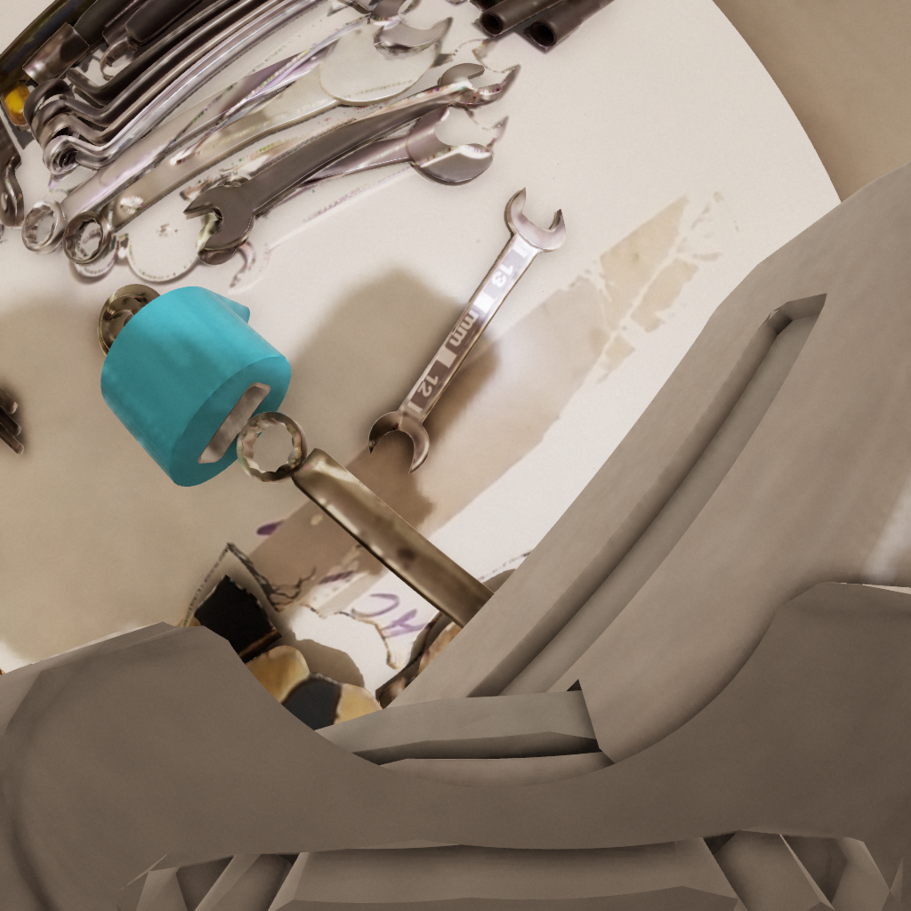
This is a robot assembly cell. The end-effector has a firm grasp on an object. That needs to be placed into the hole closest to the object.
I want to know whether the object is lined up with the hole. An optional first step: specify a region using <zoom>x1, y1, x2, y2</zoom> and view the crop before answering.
<zoom>190, 310, 470, 590</zoom>
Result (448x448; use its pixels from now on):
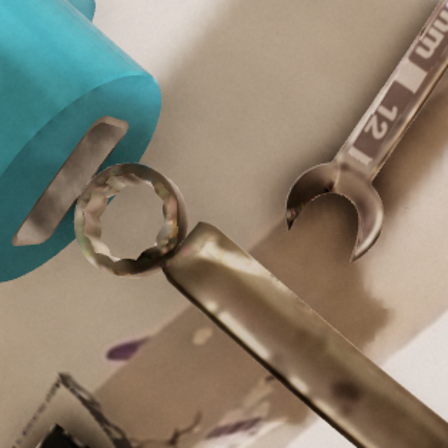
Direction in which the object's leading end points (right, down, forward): [-0.78, -0.62, 0.06]
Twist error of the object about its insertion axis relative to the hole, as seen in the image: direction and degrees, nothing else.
clockwise 8°
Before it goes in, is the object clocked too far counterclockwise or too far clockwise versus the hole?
clockwise
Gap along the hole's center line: 0 mm
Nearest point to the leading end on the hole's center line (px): (71, 184)
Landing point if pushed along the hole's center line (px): (91, 185)
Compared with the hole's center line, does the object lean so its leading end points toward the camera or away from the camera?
Away
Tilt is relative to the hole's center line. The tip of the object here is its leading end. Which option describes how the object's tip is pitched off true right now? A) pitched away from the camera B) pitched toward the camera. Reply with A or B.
A
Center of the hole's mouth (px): (70, 182)
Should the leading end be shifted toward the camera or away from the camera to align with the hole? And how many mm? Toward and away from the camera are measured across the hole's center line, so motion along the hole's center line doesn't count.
Toward, 9 mm
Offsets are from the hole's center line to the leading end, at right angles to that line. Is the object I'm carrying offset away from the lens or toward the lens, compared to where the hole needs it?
It's offset away from the lens.
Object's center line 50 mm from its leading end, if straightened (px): (280, 354)
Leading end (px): (92, 186)
